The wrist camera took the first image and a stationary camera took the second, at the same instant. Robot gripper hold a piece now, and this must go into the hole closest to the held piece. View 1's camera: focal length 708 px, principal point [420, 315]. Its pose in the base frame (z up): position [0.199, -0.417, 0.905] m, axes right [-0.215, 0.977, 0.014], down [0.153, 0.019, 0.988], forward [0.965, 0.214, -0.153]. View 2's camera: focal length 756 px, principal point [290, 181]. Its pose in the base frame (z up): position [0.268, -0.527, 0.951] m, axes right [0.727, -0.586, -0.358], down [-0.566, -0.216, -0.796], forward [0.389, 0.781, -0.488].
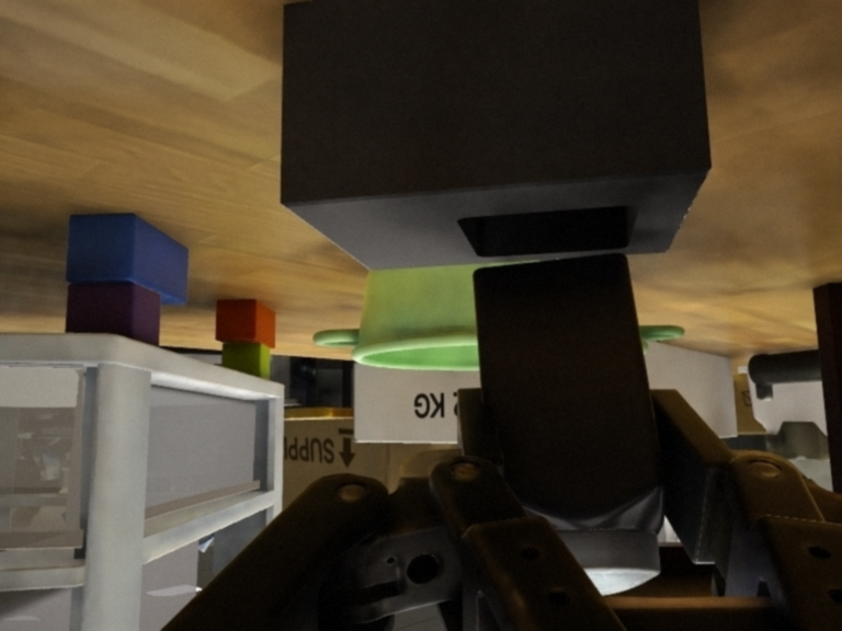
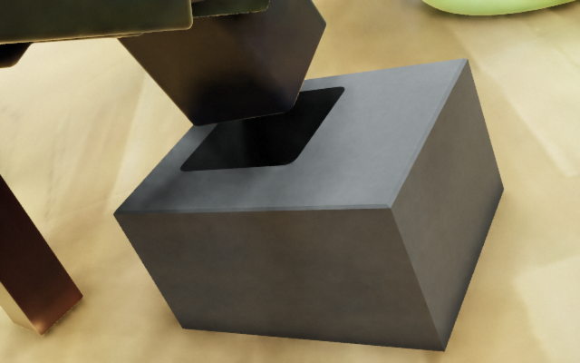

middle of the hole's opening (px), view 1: [548, 234]
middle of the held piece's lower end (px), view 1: [551, 291]
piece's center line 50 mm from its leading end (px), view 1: [570, 494]
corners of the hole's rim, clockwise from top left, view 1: [455, 218], [640, 204], [627, 248], [478, 257]
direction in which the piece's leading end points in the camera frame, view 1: [-0.01, -0.91, 0.40]
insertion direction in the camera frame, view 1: [-0.01, -0.99, 0.15]
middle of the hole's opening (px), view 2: [262, 128]
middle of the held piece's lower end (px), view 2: [260, 75]
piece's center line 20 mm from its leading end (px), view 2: [221, 22]
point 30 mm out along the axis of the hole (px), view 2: [220, 34]
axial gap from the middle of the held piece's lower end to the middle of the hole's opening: 12.4 mm
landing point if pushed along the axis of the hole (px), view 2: [276, 111]
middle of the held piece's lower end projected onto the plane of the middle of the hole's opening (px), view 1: [549, 243]
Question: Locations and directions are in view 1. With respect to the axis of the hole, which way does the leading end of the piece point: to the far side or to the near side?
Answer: far side
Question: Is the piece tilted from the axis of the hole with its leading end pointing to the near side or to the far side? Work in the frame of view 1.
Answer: far side
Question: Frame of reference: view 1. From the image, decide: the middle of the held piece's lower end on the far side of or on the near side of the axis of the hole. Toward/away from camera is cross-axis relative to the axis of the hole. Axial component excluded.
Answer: far side
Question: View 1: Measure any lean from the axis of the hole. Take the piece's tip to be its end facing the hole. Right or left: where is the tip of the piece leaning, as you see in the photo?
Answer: left
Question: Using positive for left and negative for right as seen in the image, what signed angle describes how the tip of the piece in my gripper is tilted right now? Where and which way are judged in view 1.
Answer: 3°
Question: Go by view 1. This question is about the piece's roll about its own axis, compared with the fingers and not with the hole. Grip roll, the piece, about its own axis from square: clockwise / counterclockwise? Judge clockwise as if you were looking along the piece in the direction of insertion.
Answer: counterclockwise
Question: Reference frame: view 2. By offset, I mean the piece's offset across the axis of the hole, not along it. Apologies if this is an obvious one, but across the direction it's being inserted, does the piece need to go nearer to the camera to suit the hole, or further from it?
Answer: nearer
